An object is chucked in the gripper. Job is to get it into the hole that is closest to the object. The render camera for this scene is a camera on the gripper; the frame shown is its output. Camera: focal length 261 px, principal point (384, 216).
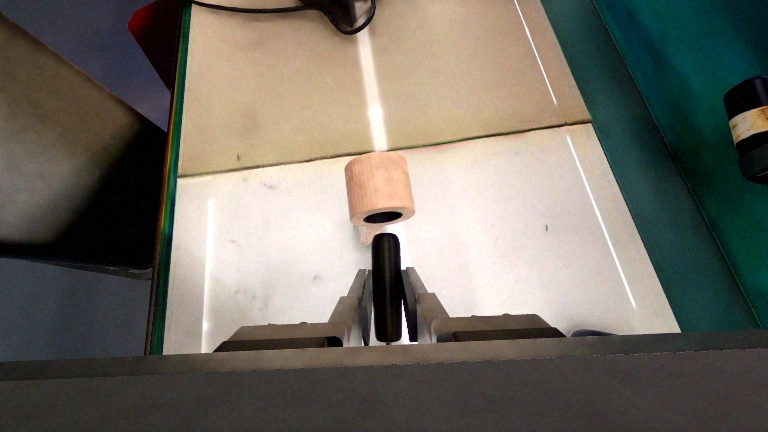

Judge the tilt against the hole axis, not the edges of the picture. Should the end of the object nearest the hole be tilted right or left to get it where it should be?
left

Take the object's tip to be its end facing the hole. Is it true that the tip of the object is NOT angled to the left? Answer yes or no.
yes
